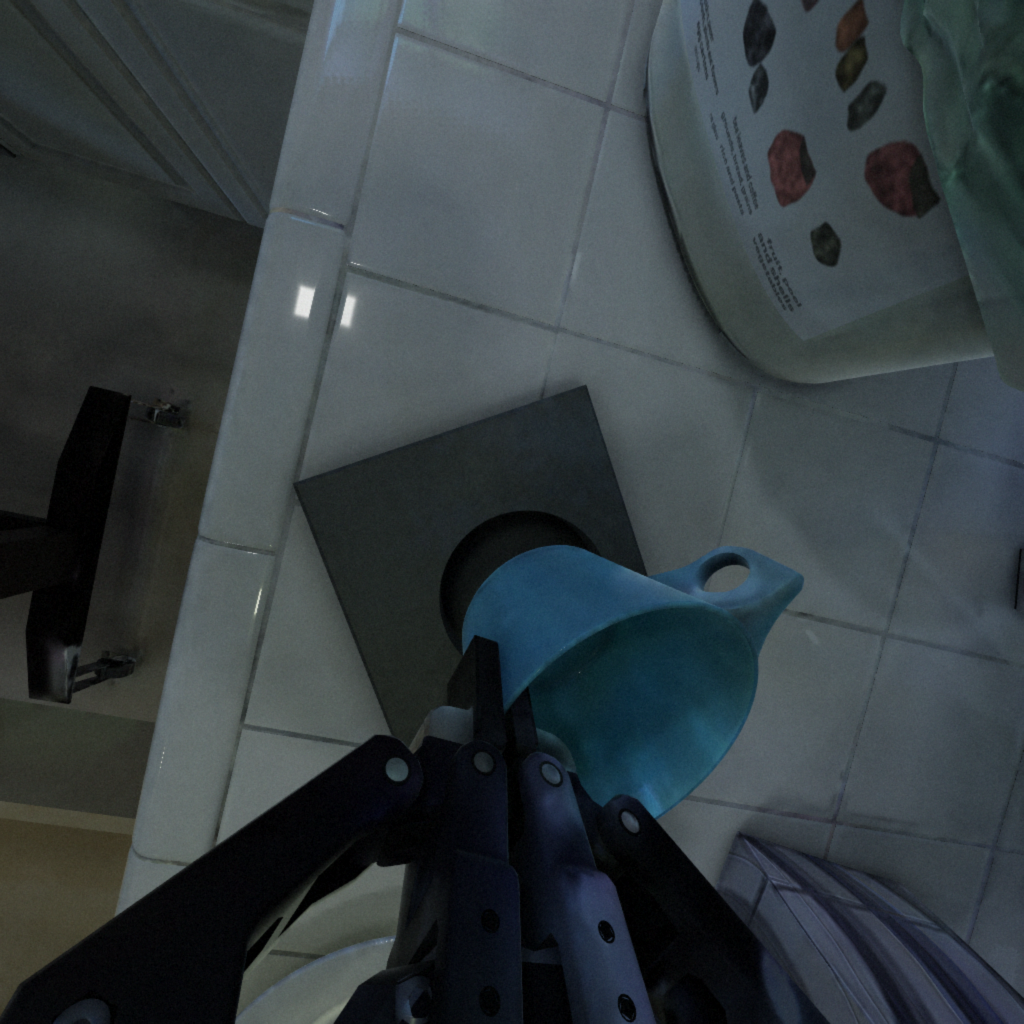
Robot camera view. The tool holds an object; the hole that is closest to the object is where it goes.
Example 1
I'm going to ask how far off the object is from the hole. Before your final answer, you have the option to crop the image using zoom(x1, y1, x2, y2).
zoom(320, 390, 680, 750)
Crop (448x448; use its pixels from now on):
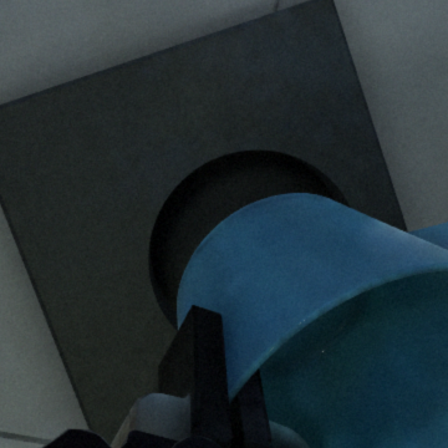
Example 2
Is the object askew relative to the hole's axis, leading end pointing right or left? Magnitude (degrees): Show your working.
Leading end at (273, 281)
50 mm back along its center line: (351, 391)
If it were straight, that would be at (309, 336)
The difference has a component of 48.1 px right
At about 3.81 px/mm, that's 48.1 / 3.81 = 12.6 mm
Its rear end leans asin(12.6 / 50) = 15° that way, so its leading end points left
So: left, 15°
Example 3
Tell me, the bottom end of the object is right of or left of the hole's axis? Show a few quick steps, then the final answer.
Leading end at (273, 281), hole at (257, 257)
Gap along the axis ≈ 19.5 mm
Pushed straight in, it lands at (263, 266)
Its miss has a component of 6.5 px right
Scale that way ≈ 2.73 px/mm
Offset = 6.5 / 2.73 = 2.4 mm
So: right
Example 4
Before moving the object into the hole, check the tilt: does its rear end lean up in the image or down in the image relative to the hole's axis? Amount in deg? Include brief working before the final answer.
Leading end at (273, 281)
50 mm back along its center line: (351, 391)
If it were straight, that would be at (309, 336)
The difference has a component of 65.7 px down in the image
At about 3.81 px/mm, that's 65.7 / 3.81 = 17.2 mm
Its rear end leans asin(17.2 / 50) = 20° that way, so its leading end points up in the image
So: down, 20°
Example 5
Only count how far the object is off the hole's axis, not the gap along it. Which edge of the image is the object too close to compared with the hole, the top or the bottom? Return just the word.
bottom
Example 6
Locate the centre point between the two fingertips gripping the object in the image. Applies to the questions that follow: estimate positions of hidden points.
(205, 342)
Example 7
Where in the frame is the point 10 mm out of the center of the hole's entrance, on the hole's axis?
(261, 263)
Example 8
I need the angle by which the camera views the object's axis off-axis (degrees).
44°
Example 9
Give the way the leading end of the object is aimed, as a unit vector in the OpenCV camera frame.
[-0.36, -0.40, 0.84]
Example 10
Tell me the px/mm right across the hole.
2.7
